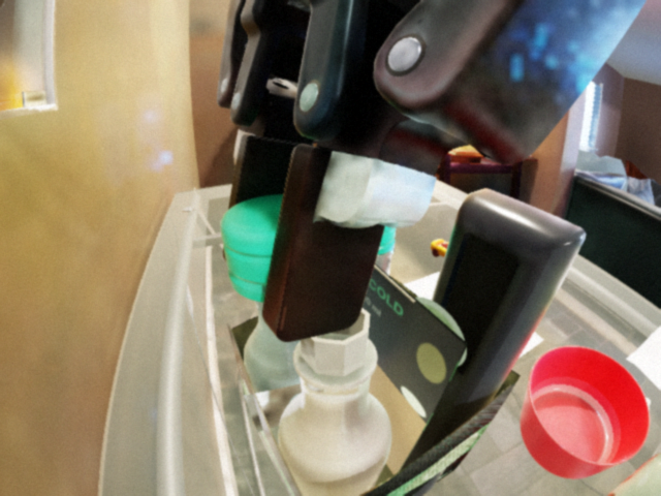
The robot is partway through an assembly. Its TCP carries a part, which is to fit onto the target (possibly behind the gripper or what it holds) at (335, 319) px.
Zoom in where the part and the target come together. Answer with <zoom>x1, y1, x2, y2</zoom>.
<zoom>120, 140, 400, 420</zoom>
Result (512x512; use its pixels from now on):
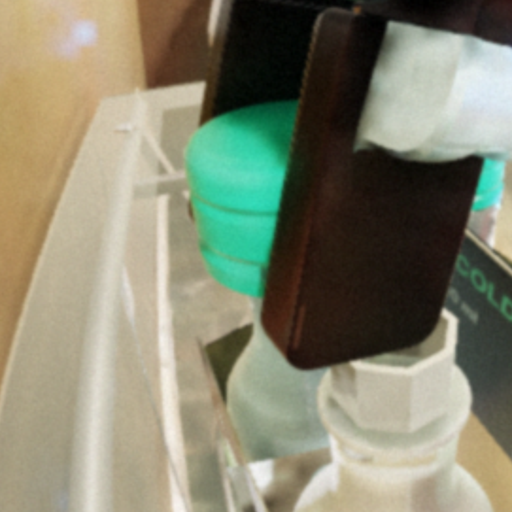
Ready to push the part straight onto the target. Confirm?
No. Move the part 1.37 cm to the right. Then slide it straight on.
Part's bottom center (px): [294, 243]
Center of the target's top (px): [394, 329]
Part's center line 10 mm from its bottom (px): [287, 177]
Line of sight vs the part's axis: 58 degrees
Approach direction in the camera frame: [0.01, 0.88, 0.47]
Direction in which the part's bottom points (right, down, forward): [0.02, 0.88, 0.47]
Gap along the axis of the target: 1.66 cm
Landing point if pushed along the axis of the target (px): [304, 335]
